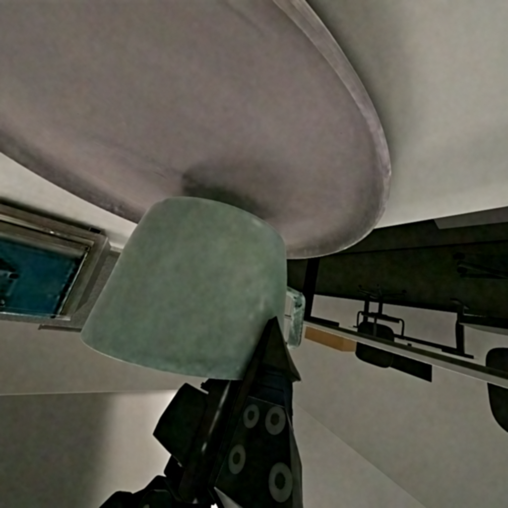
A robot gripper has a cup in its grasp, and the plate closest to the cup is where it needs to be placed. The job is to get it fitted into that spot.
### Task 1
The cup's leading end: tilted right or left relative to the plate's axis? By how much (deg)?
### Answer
0.0°

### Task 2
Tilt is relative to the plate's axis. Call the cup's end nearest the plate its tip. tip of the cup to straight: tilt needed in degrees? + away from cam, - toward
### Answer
-4.9°

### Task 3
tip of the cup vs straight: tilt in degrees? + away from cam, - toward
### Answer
+4.9°
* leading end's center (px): (220, 233)
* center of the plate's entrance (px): (188, 208)
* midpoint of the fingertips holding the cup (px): (271, 323)
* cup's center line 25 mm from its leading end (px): (212, 261)
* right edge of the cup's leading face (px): (275, 252)
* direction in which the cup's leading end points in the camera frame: [0.20, -0.93, 0.31]
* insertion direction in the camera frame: [0.23, -0.95, 0.23]
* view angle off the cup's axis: 68.8°
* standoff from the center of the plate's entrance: 12.3 mm
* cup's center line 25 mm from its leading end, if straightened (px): (212, 262)
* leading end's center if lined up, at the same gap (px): (183, 222)
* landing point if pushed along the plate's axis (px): (224, 220)
